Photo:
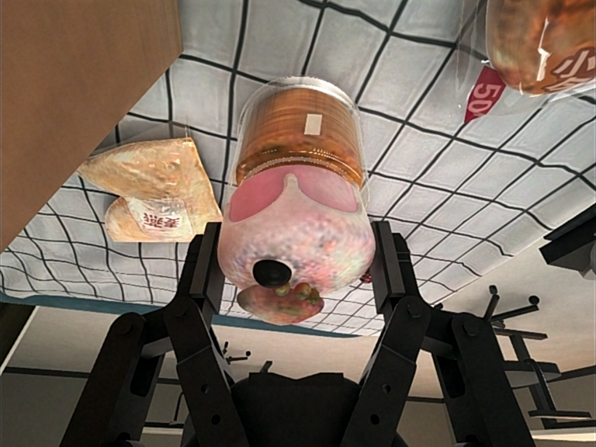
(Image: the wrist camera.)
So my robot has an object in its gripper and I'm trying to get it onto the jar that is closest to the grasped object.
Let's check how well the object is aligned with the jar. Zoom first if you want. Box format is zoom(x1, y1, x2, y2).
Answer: zoom(120, 30, 480, 390)
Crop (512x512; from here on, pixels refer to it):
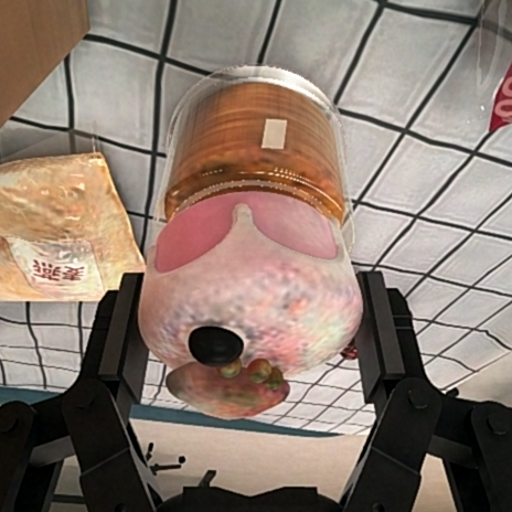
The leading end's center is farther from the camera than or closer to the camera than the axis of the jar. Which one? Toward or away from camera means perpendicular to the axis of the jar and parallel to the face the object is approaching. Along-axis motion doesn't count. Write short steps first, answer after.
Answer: Leading end at [249, 253], jar at [253, 247]
Gap along the axis ≈ 13.5 mm
Pushed straight on, it lands at [250, 225]
Its miss has a component of 22.0 px closer to the camera
Scale that way ≈ 1.74 px/mm
Offset = 22.0 / 1.74 = 12.6 mm
Answer: Closer
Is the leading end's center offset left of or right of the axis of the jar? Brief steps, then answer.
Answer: Leading end at [249, 253], jar at [253, 247]
Gap along the axis ≈ 13.5 mm
Pushed straight on, it lands at [250, 225]
Its miss has a component of 3.4 px left
Scale that way ≈ 2.57 px/mm
Offset = 3.4 / 2.57 = 1.3 mm
Answer: Left
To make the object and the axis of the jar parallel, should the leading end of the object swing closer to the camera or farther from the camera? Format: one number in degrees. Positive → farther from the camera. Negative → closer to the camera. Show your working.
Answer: If it were straight, the object would be seen about 50° from end-on
It's seen about 51° from end-on
Its tail end leans 51 - 50 = 1° farther from the camera, so its leading end points closer to the camera
Answer: 1
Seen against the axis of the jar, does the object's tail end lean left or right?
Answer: Right
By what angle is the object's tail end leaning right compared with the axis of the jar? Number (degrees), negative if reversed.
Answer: 6
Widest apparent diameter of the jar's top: 203 px
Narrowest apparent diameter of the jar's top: 135 px
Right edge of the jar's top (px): [353, 251]
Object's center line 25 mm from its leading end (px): [254, 312]
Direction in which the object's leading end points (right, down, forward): [-0.07, -0.80, 0.59]
